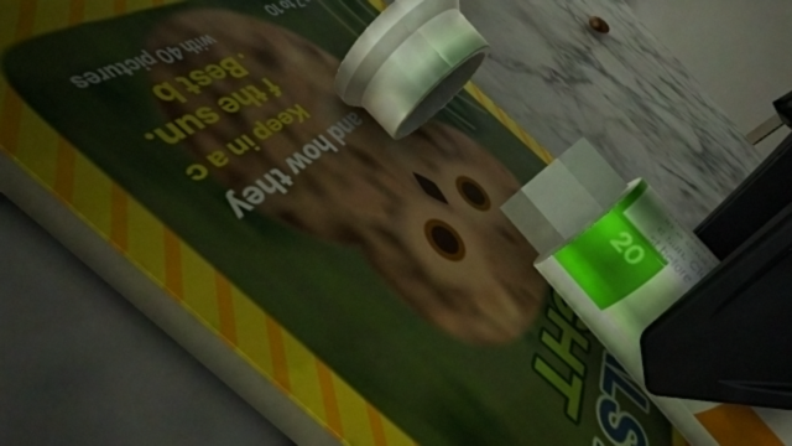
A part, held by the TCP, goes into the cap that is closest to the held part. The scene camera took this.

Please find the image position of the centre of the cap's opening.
(442, 95)
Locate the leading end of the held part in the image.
(541, 172)
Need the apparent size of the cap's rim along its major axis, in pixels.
117 px
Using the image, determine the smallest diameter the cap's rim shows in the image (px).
19 px
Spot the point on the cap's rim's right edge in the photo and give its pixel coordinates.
(485, 52)
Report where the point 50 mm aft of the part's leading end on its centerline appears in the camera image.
(704, 355)
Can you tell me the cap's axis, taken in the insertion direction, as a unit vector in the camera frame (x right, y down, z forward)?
[-0.67, -0.74, 0.05]
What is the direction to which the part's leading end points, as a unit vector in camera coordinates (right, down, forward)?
[-0.64, -0.76, 0.12]
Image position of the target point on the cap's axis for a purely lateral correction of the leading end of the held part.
(525, 186)
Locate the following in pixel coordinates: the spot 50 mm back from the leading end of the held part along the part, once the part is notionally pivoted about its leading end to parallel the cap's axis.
(701, 347)
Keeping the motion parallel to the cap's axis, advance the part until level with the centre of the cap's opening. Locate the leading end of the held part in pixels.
(456, 80)
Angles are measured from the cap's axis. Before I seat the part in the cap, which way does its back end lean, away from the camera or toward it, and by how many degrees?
Toward the camera, by 4.2 degrees.
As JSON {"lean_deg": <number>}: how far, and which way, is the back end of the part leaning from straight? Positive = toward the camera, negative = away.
{"lean_deg": 4.2}
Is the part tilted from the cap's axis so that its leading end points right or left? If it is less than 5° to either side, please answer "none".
none
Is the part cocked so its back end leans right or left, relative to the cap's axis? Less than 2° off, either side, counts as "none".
none
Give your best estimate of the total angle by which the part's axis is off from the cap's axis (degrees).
4.3°
